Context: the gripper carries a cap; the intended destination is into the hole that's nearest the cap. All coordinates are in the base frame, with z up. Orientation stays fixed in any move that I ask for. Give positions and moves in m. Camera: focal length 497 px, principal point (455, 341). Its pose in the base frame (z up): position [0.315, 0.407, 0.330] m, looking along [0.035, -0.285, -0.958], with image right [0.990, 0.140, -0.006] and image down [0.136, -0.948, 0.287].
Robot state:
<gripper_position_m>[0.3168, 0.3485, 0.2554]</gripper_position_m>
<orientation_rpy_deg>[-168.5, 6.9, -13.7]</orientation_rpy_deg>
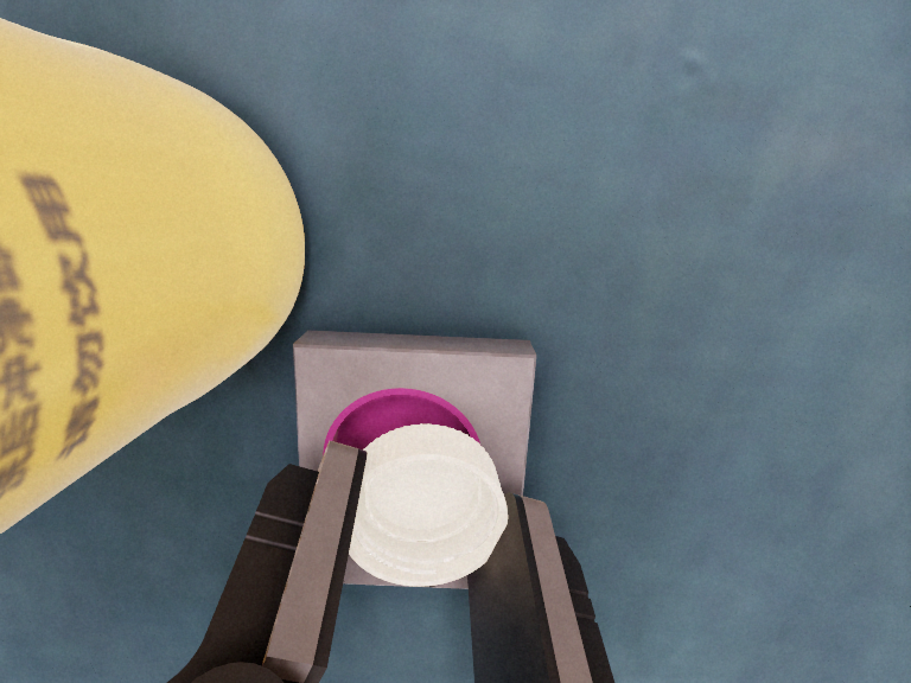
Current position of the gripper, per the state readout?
[0.3168, 0.3485, 0.2554]
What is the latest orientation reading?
[-168.5, 6.9, -13.7]
